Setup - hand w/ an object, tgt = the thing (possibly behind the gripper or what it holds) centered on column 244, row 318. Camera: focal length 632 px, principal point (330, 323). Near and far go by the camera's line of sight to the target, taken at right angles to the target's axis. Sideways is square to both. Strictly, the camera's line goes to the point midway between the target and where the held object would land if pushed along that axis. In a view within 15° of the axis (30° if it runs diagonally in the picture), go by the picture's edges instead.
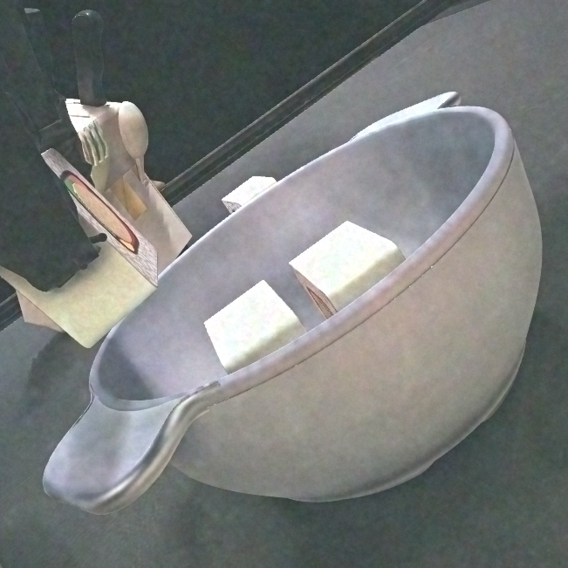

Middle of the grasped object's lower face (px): (201, 314)
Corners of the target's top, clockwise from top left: (201, 322), (262, 278), (296, 312), (222, 367)
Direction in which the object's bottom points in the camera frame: [0.61, 0.67, 0.42]
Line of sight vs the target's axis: 70 degrees
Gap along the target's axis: 6.4 mm
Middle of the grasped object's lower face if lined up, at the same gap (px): (230, 299)
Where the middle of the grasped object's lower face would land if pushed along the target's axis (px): (215, 332)
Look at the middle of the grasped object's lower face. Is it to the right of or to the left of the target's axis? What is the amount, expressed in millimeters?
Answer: Left, 8.3 mm
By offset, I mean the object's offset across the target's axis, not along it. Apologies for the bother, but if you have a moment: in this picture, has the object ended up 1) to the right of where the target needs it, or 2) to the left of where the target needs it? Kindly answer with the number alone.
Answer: 2
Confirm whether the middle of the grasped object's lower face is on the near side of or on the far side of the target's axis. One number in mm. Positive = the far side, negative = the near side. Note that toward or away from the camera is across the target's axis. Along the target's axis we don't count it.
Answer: +4.7
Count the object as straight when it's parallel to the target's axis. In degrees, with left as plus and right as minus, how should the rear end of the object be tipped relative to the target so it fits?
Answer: -7°
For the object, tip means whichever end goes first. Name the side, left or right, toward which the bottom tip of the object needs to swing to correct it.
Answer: left
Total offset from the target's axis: 9.5 mm
